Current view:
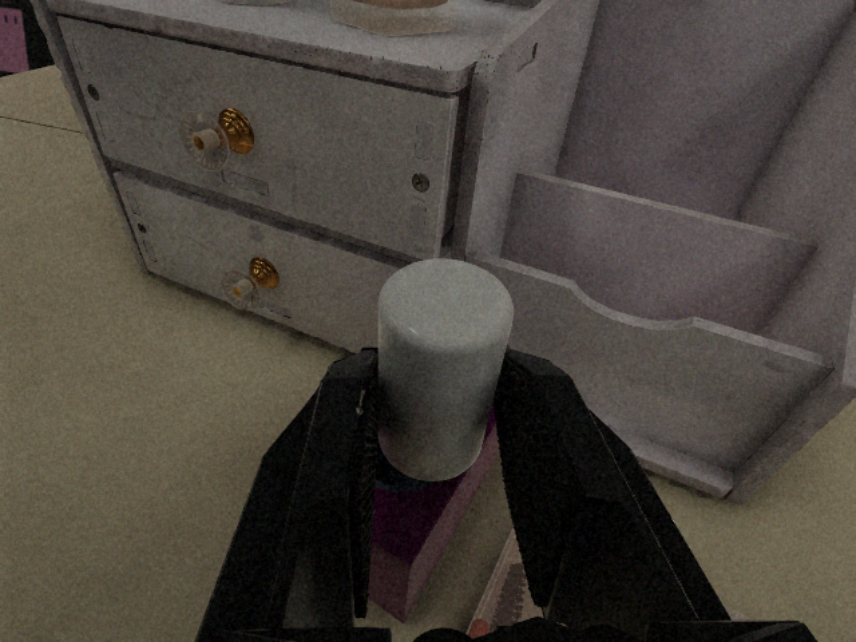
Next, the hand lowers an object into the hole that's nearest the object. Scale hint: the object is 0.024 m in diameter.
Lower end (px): [430, 433]
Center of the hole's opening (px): [401, 442]
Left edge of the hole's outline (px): [354, 438]
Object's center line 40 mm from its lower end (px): [445, 306]
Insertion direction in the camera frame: [-0.07, 0.75, 0.66]
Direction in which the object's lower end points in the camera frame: [-0.06, 0.71, 0.70]
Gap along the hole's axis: 16 mm
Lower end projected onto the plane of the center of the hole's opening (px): [425, 471]
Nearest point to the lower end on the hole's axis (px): [404, 403]

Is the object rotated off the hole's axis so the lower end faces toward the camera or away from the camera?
Away

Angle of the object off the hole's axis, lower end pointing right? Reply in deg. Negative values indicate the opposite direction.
0

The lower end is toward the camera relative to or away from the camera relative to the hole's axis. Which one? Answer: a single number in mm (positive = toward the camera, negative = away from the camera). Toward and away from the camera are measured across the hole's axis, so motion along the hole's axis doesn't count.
8
